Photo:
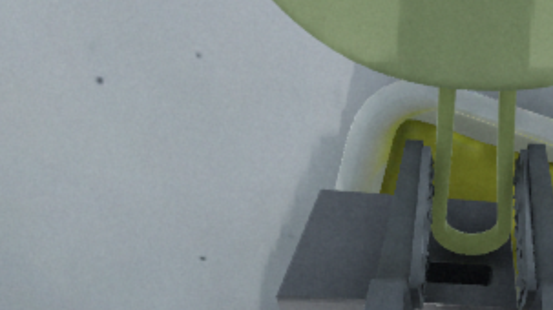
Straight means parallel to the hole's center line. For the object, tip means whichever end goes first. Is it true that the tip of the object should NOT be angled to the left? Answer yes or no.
no
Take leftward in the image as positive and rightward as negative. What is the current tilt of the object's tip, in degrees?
-4°
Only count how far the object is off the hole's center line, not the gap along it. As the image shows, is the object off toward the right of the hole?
Yes
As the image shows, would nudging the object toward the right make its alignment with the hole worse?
Yes
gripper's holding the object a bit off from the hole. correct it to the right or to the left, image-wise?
to the left
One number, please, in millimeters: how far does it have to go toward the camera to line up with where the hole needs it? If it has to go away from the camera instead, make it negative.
+8.6 mm
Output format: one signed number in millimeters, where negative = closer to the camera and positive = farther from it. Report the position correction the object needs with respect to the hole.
-8.6
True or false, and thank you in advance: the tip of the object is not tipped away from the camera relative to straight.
True
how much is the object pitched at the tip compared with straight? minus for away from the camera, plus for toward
+5°
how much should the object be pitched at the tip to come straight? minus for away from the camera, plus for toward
-5°
